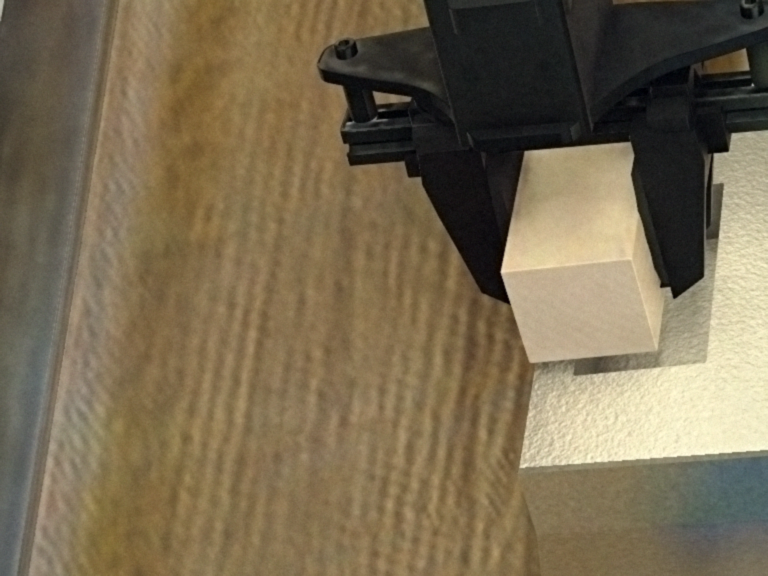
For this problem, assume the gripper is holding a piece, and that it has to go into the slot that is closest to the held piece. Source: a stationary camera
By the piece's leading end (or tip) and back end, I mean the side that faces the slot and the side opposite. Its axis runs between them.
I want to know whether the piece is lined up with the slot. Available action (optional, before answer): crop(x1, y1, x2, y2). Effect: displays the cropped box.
crop(358, 40, 768, 450)
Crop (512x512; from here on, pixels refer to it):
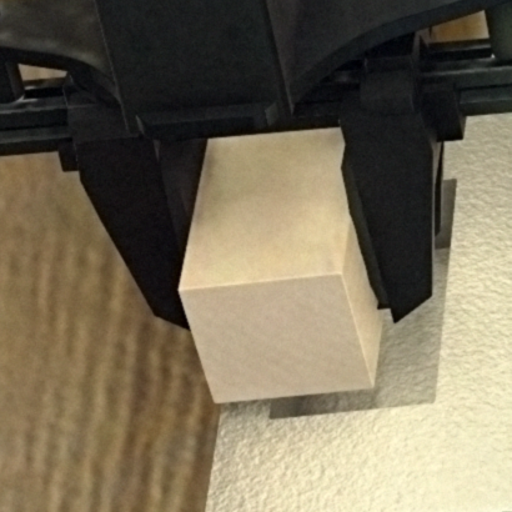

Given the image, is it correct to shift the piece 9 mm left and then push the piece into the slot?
No. That move goes the wrong way. Shift the piece 9 mm right. Then guide it straight in.

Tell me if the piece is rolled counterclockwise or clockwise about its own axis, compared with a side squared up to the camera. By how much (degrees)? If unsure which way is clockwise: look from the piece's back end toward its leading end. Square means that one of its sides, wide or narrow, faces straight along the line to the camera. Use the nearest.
Clockwise, 16°

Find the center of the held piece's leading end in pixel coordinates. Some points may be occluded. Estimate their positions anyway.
[311, 285]

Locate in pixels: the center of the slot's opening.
[365, 295]

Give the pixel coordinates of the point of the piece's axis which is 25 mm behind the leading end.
[283, 183]

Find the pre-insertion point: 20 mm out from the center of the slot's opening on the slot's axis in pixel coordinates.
[344, 216]

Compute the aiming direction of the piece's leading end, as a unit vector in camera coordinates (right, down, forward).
[0.25, 0.74, 0.63]

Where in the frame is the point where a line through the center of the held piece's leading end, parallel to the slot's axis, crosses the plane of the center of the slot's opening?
[317, 307]

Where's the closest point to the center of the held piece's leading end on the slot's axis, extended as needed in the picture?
[359, 272]
